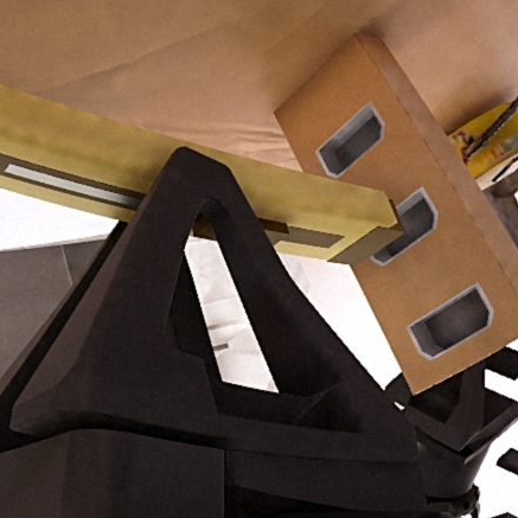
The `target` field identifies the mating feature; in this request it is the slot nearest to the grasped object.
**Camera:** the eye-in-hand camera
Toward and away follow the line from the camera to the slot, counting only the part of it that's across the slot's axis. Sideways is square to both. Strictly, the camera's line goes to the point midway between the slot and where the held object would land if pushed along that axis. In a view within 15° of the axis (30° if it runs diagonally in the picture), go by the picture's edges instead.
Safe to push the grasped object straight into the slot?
Not yet. Tilt the grasped object's tail end 11° toward the bottom of the picture and 4° toward the viewer, pivoting on its leading end. Then slide it straight in.
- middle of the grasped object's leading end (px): [374, 233]
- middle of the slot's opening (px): [399, 229]
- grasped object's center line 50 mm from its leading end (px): [261, 211]
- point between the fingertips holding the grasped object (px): [175, 188]
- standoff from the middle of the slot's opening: 15.1 mm
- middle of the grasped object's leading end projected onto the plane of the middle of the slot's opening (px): [398, 230]
